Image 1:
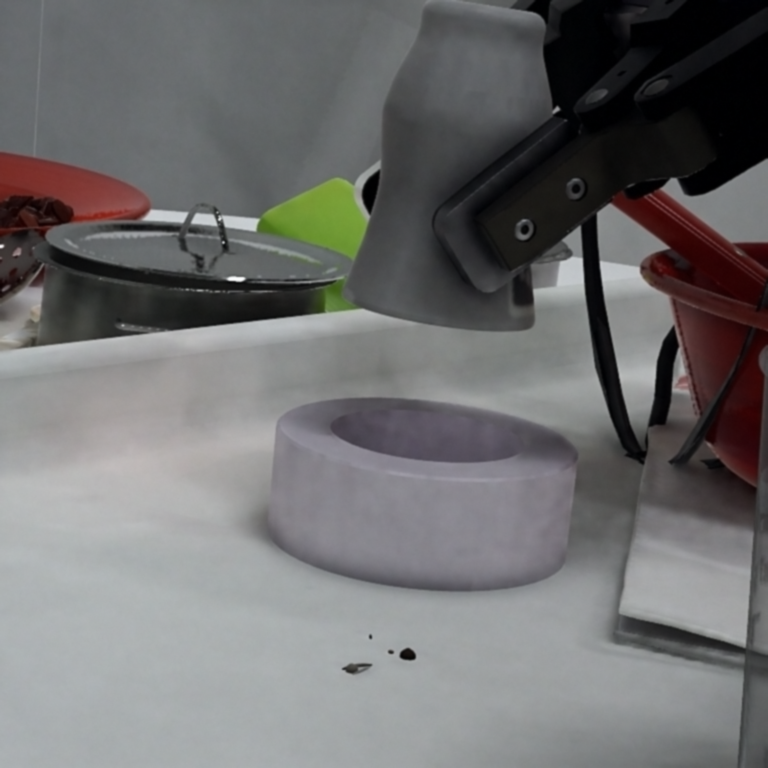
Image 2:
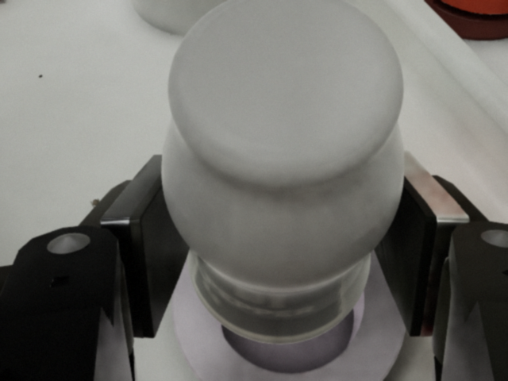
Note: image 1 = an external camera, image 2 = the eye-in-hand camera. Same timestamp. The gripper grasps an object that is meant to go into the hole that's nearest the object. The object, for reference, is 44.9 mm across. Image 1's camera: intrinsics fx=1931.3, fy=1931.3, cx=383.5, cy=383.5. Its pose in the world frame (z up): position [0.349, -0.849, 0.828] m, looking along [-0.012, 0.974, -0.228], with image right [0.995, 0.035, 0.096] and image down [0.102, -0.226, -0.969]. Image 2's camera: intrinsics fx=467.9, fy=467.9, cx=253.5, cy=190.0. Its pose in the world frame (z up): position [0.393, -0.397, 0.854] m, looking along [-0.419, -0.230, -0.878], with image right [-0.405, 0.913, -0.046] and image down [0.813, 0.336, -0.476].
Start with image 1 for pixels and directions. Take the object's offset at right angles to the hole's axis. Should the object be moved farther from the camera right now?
Yes

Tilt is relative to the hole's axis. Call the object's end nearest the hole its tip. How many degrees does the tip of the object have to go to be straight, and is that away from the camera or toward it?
2°, away from the camera

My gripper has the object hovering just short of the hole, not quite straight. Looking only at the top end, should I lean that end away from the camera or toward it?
Toward the camera.

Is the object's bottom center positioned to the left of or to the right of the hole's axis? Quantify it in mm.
left, 0.7 mm

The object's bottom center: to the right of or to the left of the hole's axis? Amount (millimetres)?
left, 0.7 mm

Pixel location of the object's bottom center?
[437, 310]

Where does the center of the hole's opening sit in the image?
[427, 435]

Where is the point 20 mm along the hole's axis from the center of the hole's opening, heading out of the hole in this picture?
[436, 352]

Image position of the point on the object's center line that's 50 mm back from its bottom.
[472, 93]

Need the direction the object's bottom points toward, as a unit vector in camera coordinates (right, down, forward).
[-0.15, 0.97, 0.19]

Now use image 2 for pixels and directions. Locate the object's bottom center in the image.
[277, 250]

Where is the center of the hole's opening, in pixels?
[287, 292]

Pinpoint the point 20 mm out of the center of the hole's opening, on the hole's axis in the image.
[288, 271]

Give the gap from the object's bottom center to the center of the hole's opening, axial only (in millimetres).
30.5 mm

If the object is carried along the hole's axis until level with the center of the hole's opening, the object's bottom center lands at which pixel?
[278, 286]

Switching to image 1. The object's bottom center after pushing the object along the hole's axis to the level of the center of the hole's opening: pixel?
[424, 438]

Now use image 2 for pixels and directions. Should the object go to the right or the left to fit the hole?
It should go to the right.
